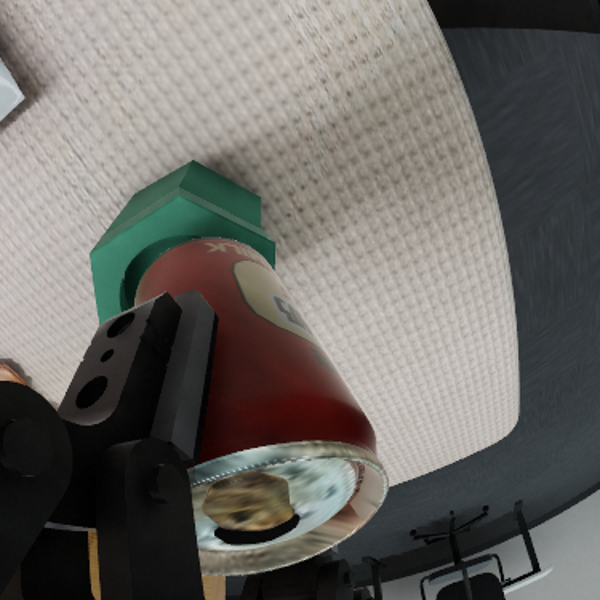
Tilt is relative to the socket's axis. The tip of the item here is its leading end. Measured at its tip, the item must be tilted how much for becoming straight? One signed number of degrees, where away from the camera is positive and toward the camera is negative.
+6°
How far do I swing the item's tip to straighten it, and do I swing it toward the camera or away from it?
6°, away from the camera
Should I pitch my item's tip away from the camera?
Yes.
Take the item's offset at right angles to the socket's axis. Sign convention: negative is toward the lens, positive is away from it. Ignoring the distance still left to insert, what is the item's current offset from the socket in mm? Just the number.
-4.9
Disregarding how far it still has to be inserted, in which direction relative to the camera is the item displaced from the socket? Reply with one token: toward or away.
toward
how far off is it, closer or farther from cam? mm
closer, 4.9 mm
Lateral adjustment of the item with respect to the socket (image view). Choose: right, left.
Left
